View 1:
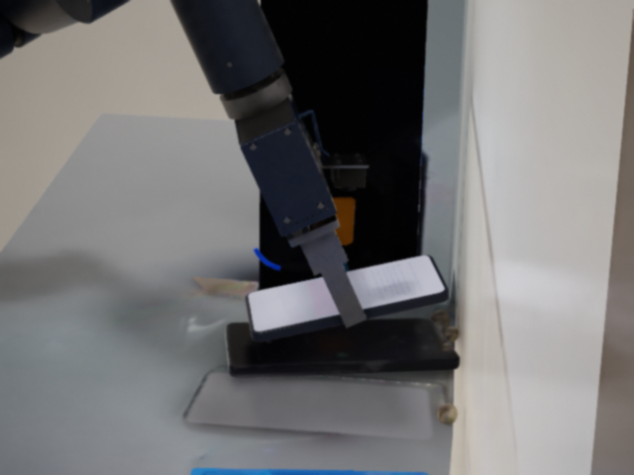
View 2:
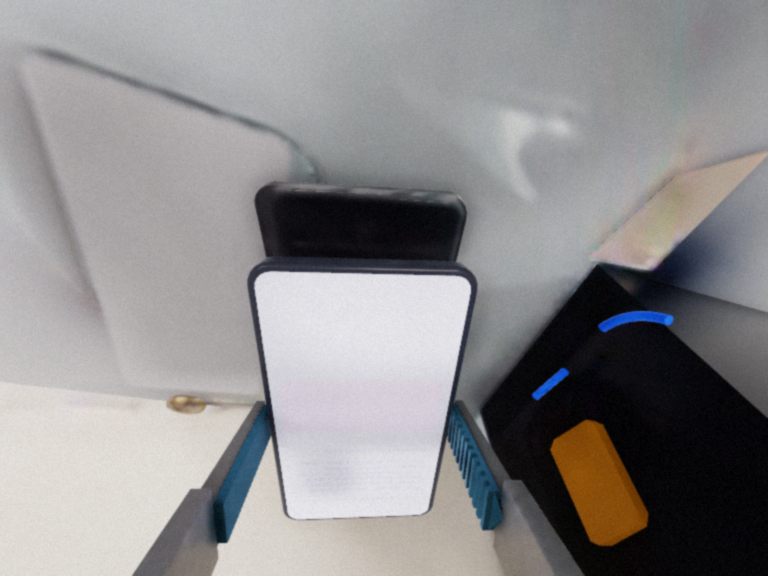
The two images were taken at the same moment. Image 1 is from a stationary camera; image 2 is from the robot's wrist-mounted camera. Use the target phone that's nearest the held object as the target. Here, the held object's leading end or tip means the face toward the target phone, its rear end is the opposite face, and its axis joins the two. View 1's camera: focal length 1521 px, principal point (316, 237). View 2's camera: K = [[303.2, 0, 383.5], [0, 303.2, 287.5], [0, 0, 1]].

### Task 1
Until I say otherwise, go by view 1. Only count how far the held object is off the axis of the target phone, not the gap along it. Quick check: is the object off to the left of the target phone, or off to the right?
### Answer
It's off to the right.

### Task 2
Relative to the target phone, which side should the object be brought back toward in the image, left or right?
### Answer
Left

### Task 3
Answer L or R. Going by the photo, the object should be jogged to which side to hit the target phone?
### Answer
L

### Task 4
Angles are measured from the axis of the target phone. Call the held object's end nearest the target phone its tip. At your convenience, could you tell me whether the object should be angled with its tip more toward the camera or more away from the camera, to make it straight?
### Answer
Toward

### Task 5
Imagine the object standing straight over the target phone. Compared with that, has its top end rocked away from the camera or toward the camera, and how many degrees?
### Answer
Toward the camera, 2 degrees.

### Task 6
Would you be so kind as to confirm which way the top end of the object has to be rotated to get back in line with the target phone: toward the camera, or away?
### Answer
Away

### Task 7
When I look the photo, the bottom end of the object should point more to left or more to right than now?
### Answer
left
